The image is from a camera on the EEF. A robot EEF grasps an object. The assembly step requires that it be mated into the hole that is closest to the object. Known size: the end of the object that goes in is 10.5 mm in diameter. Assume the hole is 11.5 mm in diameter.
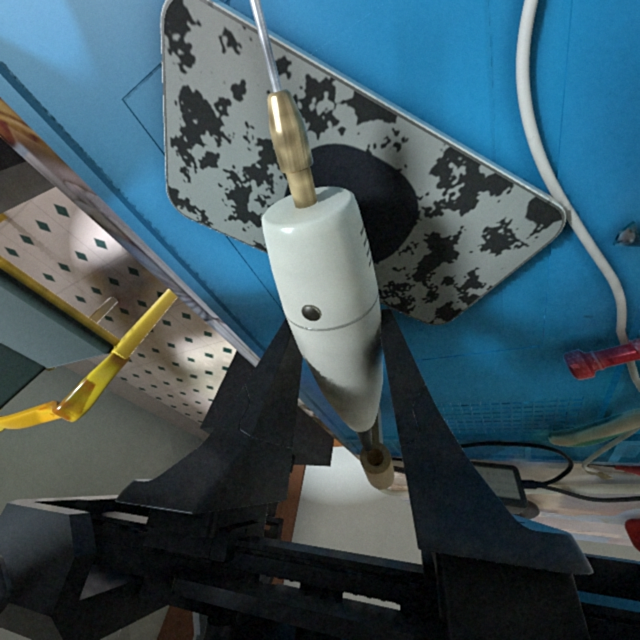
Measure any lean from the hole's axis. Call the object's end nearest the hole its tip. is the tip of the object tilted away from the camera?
no
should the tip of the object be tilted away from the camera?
yes
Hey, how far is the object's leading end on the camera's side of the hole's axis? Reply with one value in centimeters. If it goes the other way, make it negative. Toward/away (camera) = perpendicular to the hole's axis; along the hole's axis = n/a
-0.71
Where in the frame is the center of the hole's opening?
[374, 457]
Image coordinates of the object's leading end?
[367, 446]
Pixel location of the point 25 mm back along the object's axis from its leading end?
[363, 430]
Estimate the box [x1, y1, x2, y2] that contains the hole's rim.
[366, 448, 383, 466]
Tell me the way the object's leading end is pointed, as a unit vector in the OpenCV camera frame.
[0.22, 0.72, 0.65]
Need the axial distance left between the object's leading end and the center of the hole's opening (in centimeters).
0.21
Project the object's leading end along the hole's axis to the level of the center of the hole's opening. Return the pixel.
[368, 447]
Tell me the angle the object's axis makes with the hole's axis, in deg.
3
